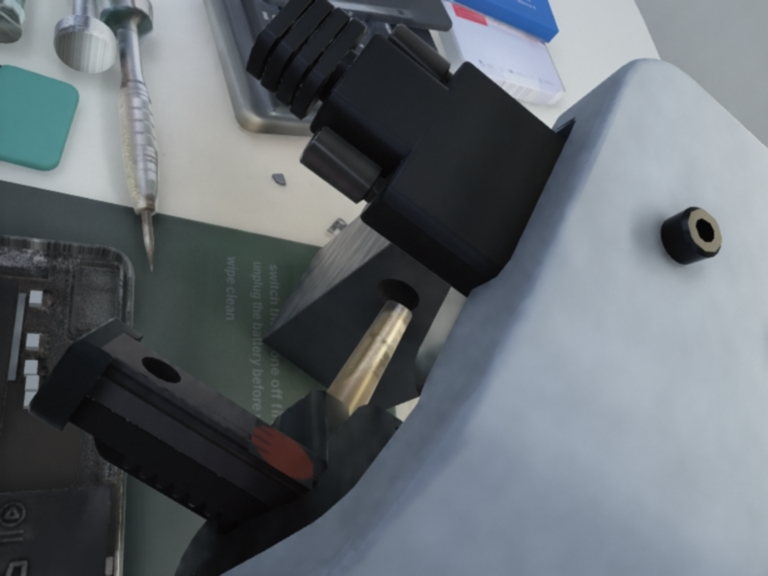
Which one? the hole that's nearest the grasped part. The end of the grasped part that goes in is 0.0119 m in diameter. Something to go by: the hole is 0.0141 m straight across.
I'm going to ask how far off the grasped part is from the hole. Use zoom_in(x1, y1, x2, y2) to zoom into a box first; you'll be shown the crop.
zoom_in(290, 230, 480, 420)
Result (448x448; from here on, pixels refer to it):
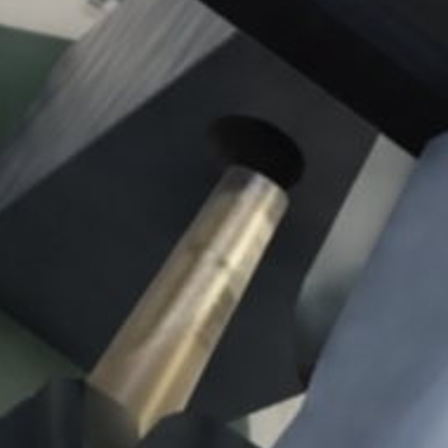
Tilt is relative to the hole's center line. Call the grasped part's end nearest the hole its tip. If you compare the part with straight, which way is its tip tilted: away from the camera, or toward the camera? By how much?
Toward the camera, 19.7 degrees
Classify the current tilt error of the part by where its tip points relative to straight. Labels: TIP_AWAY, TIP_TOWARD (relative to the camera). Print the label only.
TIP_TOWARD
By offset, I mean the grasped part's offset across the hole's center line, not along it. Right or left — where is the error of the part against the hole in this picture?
Right
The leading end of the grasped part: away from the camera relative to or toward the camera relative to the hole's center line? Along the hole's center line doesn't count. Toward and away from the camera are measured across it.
Away
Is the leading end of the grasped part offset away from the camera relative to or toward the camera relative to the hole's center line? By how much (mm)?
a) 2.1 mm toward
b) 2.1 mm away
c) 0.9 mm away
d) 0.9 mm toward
b
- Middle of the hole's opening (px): (253, 153)
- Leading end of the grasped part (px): (259, 184)
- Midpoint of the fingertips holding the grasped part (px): (97, 445)
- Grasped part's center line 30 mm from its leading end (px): (142, 383)
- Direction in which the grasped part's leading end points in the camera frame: [0.49, -0.81, 0.31]
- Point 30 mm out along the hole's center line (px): (167, 335)
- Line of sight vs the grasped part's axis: 72.9°
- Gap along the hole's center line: 2.6 mm
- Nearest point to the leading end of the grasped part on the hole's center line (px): (247, 167)
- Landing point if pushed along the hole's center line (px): (265, 170)
